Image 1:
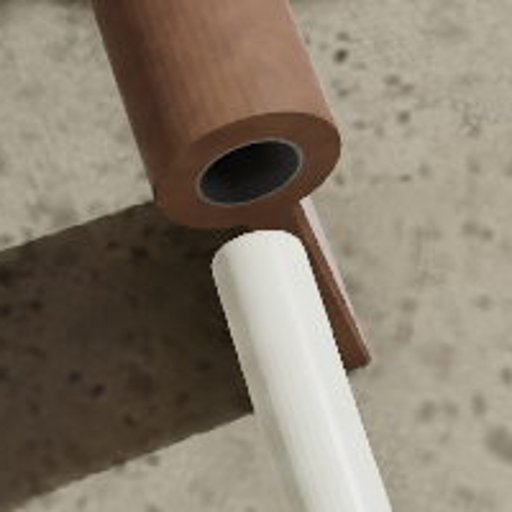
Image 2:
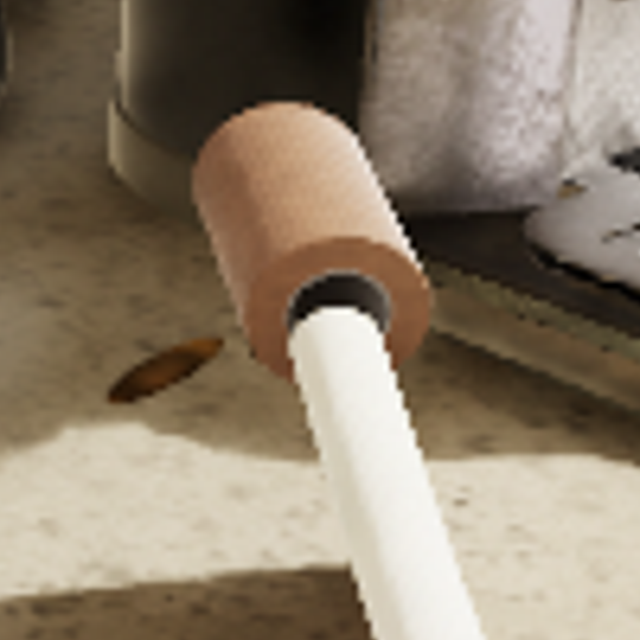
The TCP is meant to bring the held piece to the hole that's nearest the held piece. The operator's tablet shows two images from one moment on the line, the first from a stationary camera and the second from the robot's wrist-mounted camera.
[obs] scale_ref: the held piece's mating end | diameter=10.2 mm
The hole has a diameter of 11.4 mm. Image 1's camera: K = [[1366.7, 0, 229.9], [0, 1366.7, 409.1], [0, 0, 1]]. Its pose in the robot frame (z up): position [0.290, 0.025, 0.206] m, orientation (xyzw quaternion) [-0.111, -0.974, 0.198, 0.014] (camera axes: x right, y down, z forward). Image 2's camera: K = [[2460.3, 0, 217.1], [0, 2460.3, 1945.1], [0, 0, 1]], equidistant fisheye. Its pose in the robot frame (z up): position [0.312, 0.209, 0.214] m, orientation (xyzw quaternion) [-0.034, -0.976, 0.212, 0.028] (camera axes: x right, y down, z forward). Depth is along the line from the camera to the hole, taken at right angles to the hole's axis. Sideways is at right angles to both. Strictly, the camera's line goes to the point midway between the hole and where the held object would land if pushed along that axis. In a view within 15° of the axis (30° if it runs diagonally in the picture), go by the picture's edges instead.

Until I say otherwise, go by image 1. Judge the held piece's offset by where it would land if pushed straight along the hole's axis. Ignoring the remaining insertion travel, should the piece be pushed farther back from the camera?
Yes.
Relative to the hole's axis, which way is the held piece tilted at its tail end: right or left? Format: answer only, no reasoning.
left
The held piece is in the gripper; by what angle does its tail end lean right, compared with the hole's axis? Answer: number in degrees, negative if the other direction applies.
-2.7
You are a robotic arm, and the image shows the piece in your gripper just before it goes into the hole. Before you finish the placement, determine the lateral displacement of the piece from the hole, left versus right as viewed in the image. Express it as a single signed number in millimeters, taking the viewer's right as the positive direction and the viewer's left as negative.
-2.3 mm
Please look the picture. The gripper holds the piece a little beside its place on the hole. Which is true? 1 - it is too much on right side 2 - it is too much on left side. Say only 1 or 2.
2
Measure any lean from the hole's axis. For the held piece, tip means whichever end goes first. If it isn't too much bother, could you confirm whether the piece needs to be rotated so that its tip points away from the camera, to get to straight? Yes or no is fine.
Yes
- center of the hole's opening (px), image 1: (249, 173)
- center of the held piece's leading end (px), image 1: (253, 244)
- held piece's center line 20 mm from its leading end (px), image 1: (305, 420)
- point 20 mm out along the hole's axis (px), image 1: (306, 329)
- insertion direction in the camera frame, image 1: [-0.29, -0.88, 0.38]
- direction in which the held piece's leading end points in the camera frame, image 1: [-0.26, -0.92, 0.28]
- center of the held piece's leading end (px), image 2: (333, 336)
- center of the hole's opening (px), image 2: (338, 314)
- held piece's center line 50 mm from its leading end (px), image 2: (407, 614)
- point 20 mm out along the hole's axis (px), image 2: (373, 395)
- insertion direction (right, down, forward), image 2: [-0.15, -0.90, 0.41]
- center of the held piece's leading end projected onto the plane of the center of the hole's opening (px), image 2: (316, 298)
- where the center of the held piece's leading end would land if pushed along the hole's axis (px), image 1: (225, 168)
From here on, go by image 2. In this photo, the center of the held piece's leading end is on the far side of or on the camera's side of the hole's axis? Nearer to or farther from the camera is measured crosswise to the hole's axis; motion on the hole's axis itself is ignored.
camera's side
